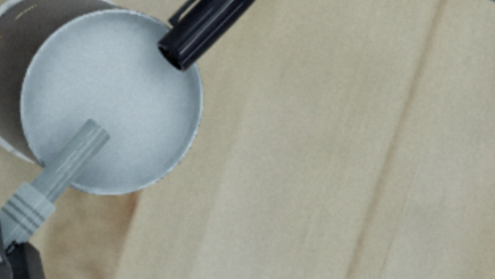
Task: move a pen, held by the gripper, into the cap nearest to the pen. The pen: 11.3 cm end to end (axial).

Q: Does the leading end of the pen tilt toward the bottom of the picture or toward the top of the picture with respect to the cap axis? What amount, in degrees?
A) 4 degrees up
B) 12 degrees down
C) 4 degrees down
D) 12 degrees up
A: A
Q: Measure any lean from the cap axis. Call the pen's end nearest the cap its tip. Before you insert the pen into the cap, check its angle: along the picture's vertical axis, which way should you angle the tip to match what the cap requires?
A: Down
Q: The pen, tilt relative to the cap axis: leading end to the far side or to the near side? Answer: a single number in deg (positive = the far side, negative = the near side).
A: +11
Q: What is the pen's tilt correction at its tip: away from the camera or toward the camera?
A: The tip needs 11° toward the camera.
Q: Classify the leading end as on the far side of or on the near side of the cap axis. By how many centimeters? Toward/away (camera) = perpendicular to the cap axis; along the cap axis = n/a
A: Hard to tell from this view: somewhere between 1.00 cm to the near side and 0.10 cm to the far side. I'd look again from closer, or from another side.
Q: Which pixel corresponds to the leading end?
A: (99, 128)
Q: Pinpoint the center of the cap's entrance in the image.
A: (170, 58)
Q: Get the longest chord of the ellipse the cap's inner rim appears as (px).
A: 33
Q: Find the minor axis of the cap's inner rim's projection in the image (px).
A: 7
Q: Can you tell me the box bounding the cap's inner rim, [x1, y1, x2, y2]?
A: [158, 46, 182, 70]
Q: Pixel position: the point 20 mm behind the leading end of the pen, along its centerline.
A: (55, 178)
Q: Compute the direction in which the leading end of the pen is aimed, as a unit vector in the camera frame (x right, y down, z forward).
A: [0.63, -0.73, 0.28]
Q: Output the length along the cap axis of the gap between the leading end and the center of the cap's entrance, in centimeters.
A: 3.14
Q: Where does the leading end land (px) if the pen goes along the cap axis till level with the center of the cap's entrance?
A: (171, 57)
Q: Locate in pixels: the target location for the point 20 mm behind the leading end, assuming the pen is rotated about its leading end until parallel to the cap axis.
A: (51, 175)
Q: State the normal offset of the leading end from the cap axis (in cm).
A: 0.16
